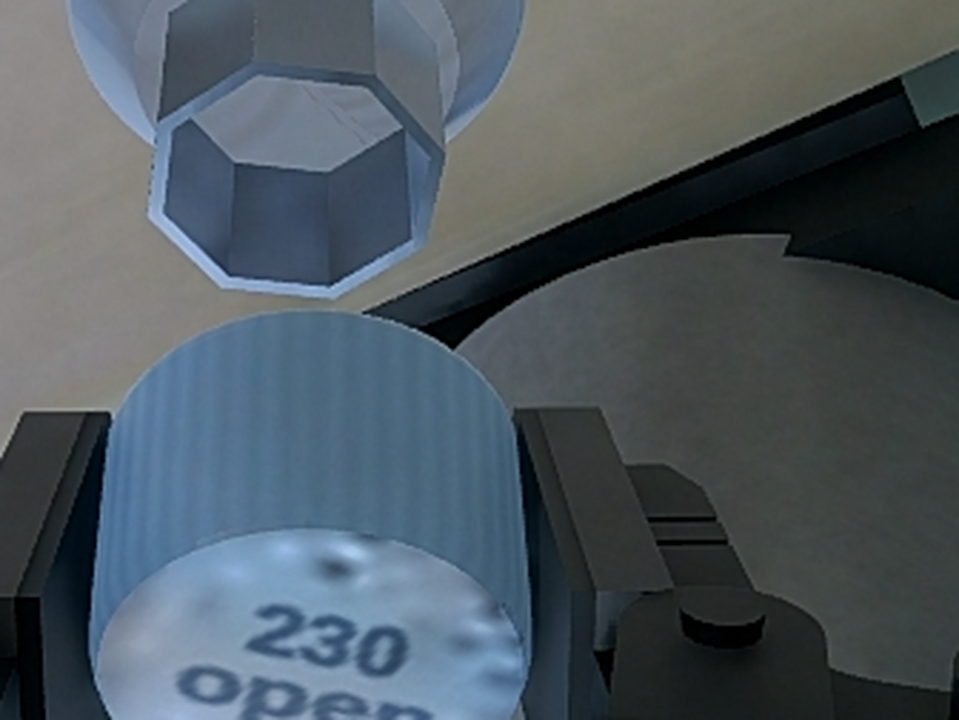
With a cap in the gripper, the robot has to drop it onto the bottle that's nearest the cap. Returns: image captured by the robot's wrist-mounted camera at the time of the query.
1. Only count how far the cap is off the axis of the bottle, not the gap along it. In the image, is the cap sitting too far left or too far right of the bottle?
Right
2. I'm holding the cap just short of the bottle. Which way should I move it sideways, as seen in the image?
Left.
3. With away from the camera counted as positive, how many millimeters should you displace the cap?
-5.1 mm
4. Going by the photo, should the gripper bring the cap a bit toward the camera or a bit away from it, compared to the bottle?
A bit toward the camera, 5.1 mm.
